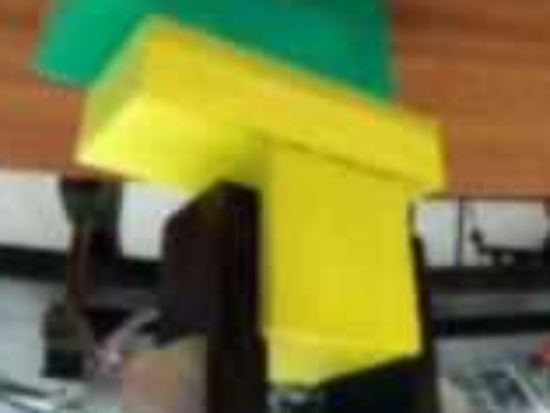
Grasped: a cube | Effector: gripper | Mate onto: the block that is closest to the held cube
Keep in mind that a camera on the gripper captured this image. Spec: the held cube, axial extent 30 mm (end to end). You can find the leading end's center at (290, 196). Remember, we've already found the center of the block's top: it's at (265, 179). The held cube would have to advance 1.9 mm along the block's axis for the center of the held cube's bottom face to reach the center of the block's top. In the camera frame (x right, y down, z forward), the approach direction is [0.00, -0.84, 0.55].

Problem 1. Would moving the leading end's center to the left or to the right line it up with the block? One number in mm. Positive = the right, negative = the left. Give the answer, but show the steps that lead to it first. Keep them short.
Leading end at (290, 196), block at (265, 179)
Gap along the axis ≈ 1.9 mm
Pushed straight on, it lands at (290, 186)
Its miss has a component of 25.8 px to the right
Scale that way ≈ 5.71 px/mm
Offset = 25.8 / 5.71 = 4.5 mm
Answer: -4.5
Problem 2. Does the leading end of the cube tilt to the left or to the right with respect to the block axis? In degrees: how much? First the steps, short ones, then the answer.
Leading end at (290, 196)
30 mm back along its center line: (295, 363)
If it were straight, that would be at (290, 366)
The difference has a component of 5.2 px to the right
At about 6.32 px/mm, that's 5.2 / 6.32 = 0.8 mm
Its rear end leans asin(0.8 / 30) = 2° that way, so its leading end points to the left
Answer: left, 2°
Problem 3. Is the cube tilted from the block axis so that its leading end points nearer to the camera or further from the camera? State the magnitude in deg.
further, 5°
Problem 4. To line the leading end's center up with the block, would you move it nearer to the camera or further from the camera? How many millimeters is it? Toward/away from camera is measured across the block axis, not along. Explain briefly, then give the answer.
Leading end at (290, 196), block at (265, 179)
Gap along the axis ≈ 1.9 mm
Pushed straight on, it lands at (290, 186)
Its miss has a component of 6.9 px further from the camera
Scale that way ≈ 2.24 px/mm
Offset = 6.9 / 2.24 = 3.1 mm
Answer: nearer, 3.1 mm
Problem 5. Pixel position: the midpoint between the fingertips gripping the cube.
(295, 228)
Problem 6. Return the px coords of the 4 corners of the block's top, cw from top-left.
(136, 91), (447, 188), (348, 233), (72, 162)
